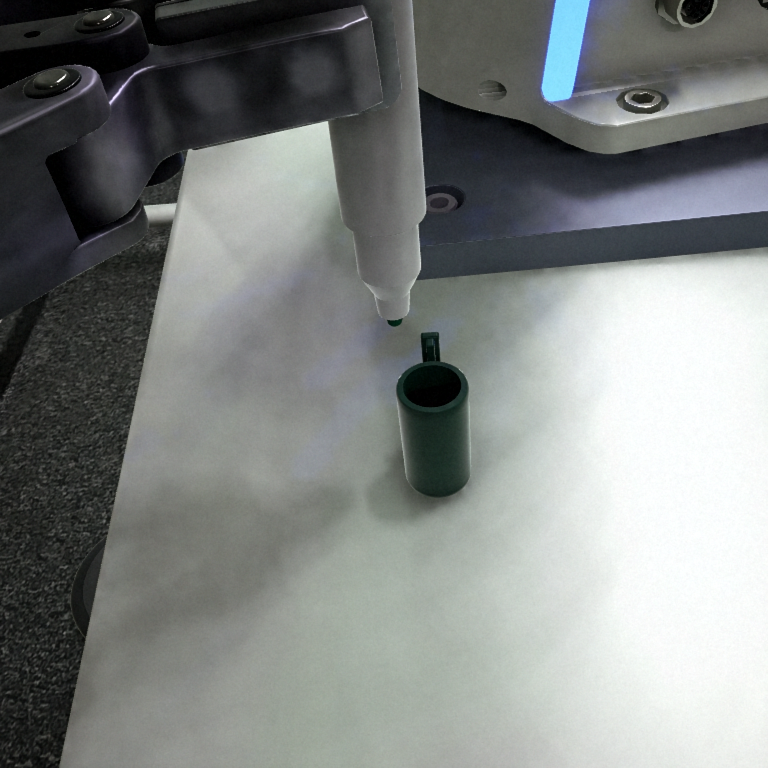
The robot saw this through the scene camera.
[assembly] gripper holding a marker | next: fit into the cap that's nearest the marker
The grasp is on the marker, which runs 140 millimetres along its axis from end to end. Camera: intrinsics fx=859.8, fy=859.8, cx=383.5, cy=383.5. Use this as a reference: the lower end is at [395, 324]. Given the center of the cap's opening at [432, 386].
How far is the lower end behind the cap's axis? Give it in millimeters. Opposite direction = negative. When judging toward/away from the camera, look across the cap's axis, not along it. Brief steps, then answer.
Lower end at [395, 324], cap at [432, 386]
Gap along the axis ≈ 16.5 mm
Pushed straight in, it lands at [400, 375]
Its miss has a component of 13.3 px away from the viewer
Scale that way ≈ 2.93 px/mm
Offset = 13.3 / 2.93 = 4.5 mm
Answer: +4.5

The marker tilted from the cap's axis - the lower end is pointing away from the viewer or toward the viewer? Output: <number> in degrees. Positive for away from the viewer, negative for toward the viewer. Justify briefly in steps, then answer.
Lower end at [395, 324]
30 mm back along its center line: [383, 212]
If it were straight, that would be at [383, 213]
The difference has a component of 1.2 px away from the viewer
At about 2.76 px/mm, that's 1.2 / 2.76 = 0.4 mm
Its rear end leans asin(0.4 / 30) = 1° that way, so its lower end points toward the viewer
Answer: -1

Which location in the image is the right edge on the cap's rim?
[461, 383]

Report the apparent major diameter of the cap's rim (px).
59 px

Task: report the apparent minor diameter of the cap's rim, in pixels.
41 px

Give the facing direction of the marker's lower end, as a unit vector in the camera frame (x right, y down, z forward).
[0.09, 0.71, 0.69]

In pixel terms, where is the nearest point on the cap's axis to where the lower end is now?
[428, 334]
